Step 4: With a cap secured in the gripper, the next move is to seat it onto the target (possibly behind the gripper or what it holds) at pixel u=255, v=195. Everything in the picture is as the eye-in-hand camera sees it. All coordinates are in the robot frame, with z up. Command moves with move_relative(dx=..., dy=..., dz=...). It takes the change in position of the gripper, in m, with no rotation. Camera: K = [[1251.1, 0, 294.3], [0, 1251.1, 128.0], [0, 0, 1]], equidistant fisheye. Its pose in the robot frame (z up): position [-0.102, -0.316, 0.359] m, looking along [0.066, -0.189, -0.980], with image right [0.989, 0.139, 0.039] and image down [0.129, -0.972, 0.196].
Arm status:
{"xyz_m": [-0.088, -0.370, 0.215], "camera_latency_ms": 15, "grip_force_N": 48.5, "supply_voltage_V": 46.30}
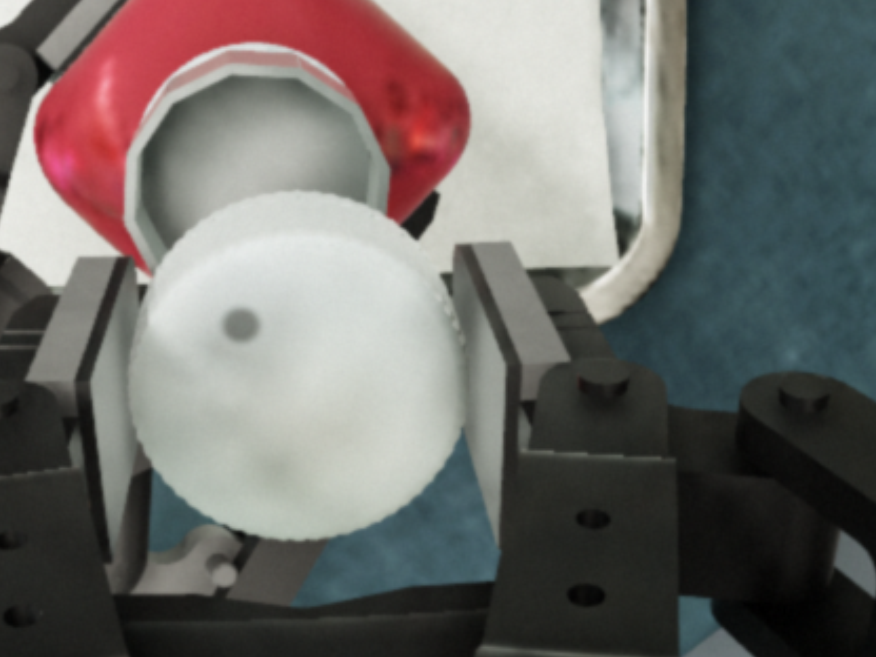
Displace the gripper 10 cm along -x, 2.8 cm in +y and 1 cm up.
move_relative(dx=-0.100, dy=0.028, dz=0.010)
